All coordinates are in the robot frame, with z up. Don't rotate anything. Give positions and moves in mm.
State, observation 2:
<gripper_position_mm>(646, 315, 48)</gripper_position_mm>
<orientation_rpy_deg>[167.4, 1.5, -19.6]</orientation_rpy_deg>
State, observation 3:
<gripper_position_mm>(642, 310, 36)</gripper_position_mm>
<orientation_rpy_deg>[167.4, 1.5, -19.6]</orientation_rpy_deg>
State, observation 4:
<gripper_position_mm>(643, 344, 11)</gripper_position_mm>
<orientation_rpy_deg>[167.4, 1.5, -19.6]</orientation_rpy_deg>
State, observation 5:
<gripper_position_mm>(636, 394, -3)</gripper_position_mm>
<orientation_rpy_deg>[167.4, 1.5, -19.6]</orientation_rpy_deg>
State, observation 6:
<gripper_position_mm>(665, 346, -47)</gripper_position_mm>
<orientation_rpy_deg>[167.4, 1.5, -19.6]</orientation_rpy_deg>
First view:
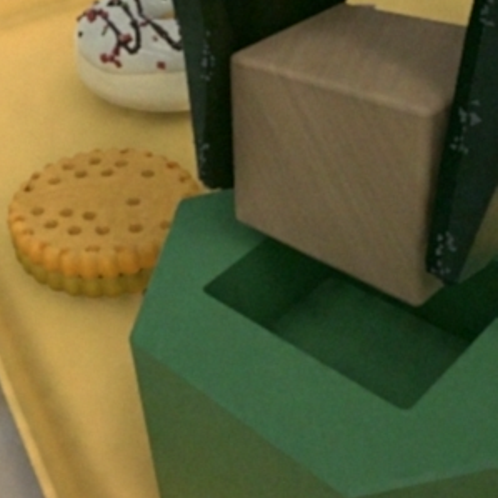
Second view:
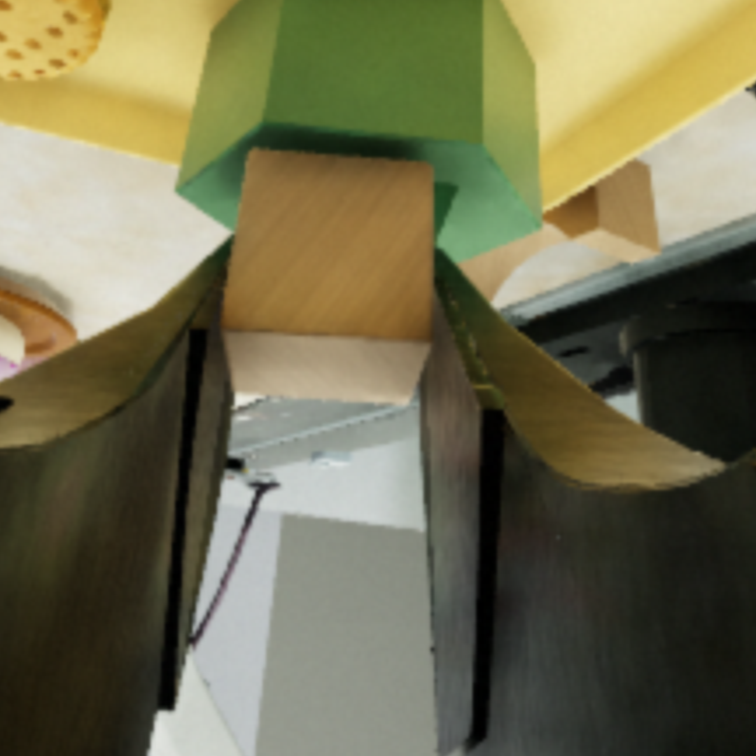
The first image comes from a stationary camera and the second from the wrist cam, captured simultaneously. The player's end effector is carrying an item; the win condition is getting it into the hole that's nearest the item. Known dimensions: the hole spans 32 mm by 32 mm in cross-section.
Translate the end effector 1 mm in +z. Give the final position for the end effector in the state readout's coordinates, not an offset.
(665, 346, -46)

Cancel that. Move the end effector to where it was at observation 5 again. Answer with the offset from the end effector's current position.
(-29, 48, 44)
